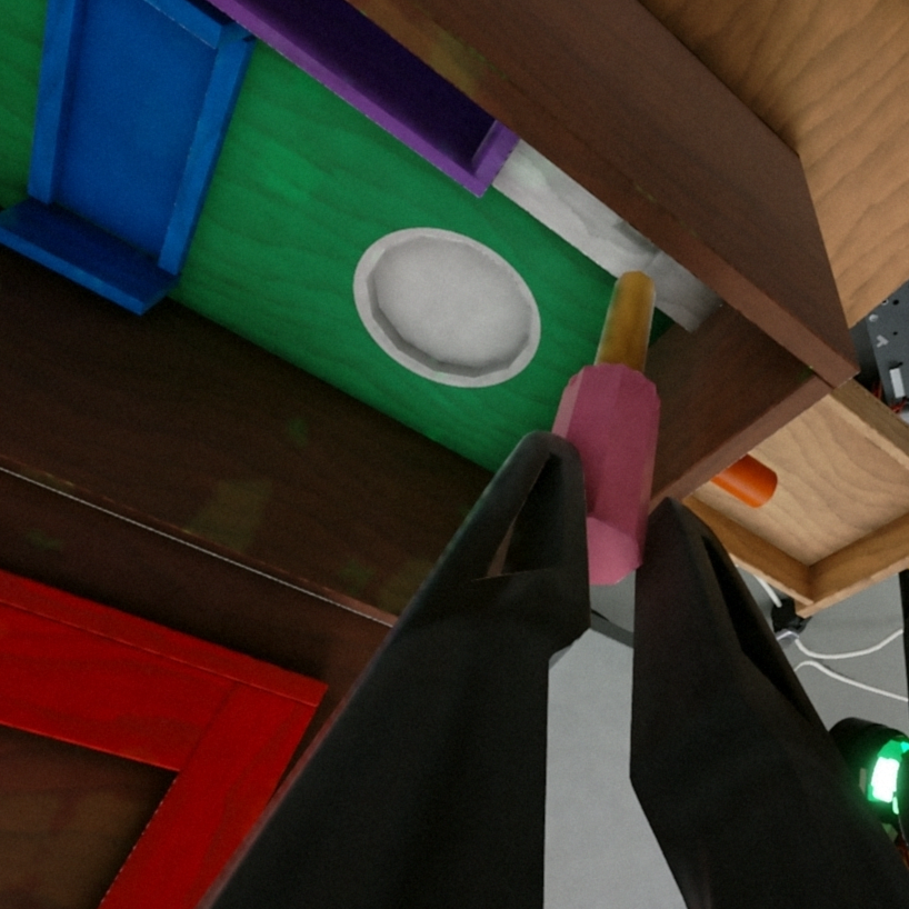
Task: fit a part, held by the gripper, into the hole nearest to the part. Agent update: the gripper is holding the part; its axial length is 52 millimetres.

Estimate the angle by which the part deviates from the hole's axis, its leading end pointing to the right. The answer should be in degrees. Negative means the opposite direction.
0.8

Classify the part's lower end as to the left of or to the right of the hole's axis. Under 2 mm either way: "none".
none

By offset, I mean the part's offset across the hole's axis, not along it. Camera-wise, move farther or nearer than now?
Nearer

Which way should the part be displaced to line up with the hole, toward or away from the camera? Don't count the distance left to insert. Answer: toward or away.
toward
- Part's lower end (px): [637, 279]
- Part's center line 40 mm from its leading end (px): [600, 462]
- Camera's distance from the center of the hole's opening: 11.0 cm
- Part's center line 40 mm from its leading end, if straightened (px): [605, 463]
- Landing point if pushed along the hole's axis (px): [643, 241]
